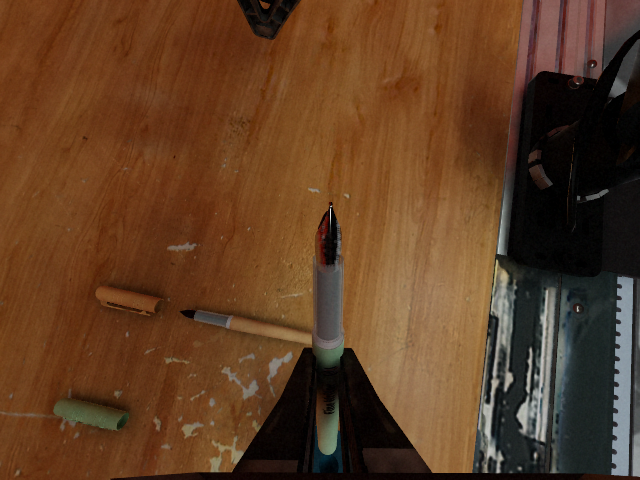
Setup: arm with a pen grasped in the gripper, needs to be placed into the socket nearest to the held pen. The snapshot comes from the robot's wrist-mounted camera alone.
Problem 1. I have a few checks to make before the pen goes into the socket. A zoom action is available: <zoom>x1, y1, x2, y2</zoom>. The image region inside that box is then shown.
<zoom>280, 360, 400, 480</zoom>
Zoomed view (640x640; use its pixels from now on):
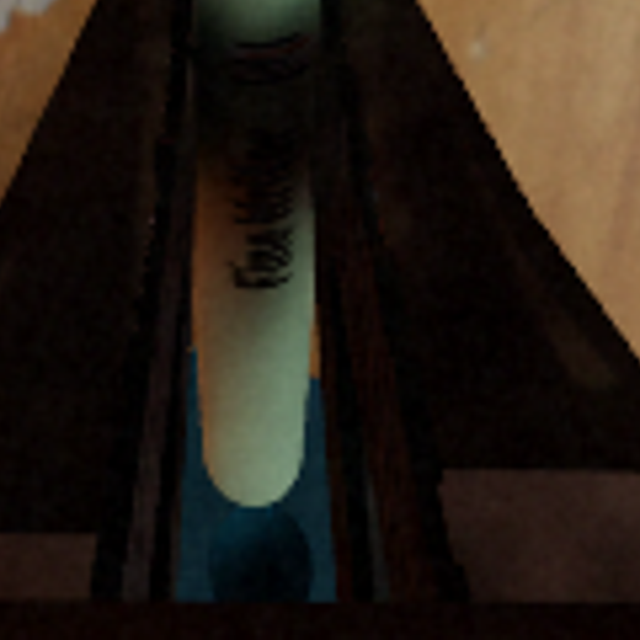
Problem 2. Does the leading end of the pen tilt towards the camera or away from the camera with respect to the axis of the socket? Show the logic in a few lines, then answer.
If it were straight, the pen would be seen about 26° from end-on
It's seen about 22° from end-on
Its rear end leans 26 - 22 = 4° towards the camera, so its leading end points away from the camera
Answer: away
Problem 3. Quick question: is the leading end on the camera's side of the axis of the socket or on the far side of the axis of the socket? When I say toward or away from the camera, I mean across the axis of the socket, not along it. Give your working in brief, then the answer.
Leading end at (252, 451), socket at (260, 566)
Gap along the axis ≈ 24.9 mm
Pushed straight in, it lands at (252, 589)
Its miss has a component of 24.0 px towards the camera
Scale that way ≈ 12.2 px/mm
Offset = 24.0 / 12.2 = 2.0 mm
Answer: camera's side
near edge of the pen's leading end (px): (252, 512)
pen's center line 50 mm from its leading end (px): (254, 132)
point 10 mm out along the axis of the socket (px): (260, 512)
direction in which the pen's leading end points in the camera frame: [0.01, 0.89, 0.46]
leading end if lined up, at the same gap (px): (261, 427)
